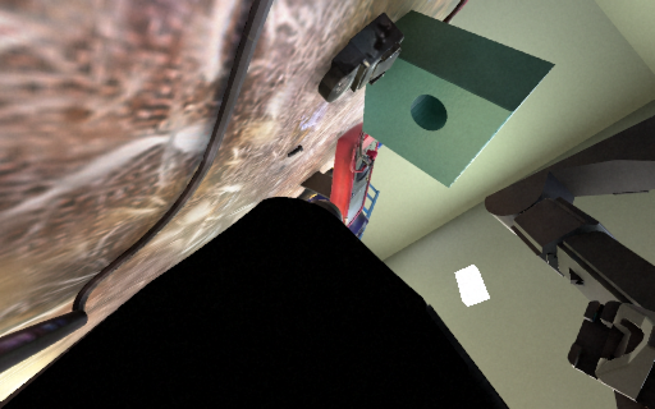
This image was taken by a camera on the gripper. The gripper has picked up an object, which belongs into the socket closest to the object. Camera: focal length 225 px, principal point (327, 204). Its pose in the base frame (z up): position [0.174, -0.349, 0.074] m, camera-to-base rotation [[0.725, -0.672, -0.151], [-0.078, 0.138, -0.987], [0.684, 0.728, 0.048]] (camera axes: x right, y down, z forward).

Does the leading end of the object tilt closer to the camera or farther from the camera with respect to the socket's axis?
Farther

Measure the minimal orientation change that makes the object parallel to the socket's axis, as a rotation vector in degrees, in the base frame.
[-1, -2, 16]

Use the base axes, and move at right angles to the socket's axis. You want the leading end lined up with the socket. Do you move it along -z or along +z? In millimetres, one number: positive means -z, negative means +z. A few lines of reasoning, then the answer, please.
Move down in the image ≈ -0.9 mm, along [0.03, 0.07, 1.00]
Move farther from the camera ≈ -8.4 mm, along [-0.38, -0.92, 0.08]
z: -0.9 × 1.0 + -8.4 × 0.08 = -1.6 mm
Answer: 1.6

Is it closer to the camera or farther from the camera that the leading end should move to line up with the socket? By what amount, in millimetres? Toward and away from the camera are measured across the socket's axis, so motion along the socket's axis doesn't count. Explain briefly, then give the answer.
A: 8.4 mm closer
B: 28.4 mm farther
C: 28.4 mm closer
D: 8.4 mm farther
Leading end at (330, 210), socket at (427, 113)
Gap along the axis ≈ 71.1 mm
Pushed straight in, it lands at (420, 123)
Its miss has a component of 12.4 px farther from the camera
Scale that way ≈ 1.47 px/mm
Offset = 12.4 / 1.47 = 8.4 mm
Answer: A

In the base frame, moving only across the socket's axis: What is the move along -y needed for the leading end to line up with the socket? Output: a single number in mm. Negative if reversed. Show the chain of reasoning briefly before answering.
Move down in the image ≈ -0.9 mm, along [0.03, 0.07, 1.00]
Move farther from the camera ≈ -8.4 mm, along [-0.38, -0.92, 0.08]
y: -0.9 × 0.07 + -8.4 × -0.92 = 7.7 mm
Answer: -7.7
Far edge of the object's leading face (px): (325, 215)
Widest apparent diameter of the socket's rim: 40 px
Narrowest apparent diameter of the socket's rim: 33 px
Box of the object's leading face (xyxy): [317, 197, 344, 222]
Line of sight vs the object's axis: 61°
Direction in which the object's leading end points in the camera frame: [0.59, -0.64, 0.49]
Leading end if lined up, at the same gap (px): (332, 206)
